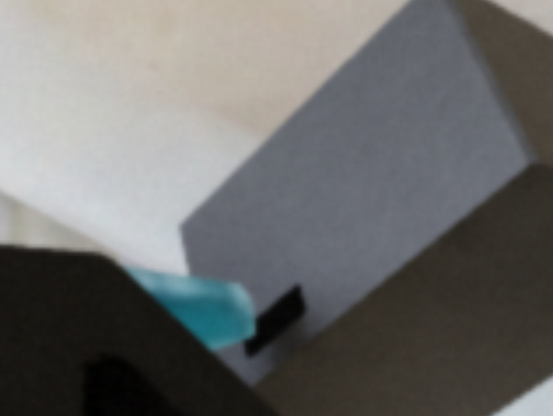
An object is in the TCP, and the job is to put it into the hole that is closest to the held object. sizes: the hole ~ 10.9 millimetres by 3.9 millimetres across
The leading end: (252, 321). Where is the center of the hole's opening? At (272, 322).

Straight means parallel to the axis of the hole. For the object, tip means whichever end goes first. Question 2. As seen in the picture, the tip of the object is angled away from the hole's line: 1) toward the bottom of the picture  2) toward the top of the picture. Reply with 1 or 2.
2

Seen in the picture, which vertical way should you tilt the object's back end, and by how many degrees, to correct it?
Up, 6°

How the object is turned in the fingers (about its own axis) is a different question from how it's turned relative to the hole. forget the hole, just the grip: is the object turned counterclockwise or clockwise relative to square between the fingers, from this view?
counterclockwise

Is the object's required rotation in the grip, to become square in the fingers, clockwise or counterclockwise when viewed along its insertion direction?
Clockwise

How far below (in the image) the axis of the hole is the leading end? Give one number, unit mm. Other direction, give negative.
+0.4

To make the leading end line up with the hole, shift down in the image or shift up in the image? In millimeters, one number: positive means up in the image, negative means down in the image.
+0.4

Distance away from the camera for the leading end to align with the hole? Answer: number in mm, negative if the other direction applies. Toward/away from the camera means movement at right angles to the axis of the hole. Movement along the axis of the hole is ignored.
+0.2

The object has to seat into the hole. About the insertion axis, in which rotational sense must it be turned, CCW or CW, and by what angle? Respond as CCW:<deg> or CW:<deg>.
CW:21

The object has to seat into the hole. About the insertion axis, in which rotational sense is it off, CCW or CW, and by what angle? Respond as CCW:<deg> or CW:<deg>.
CCW:21
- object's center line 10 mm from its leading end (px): (180, 315)
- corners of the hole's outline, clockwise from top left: (240, 331), (298, 282), (307, 312), (247, 361)
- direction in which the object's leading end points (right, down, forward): [0.77, 0.22, 0.60]
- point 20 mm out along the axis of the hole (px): (125, 289)
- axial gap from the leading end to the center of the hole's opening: 3.0 mm
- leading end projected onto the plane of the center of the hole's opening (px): (273, 325)
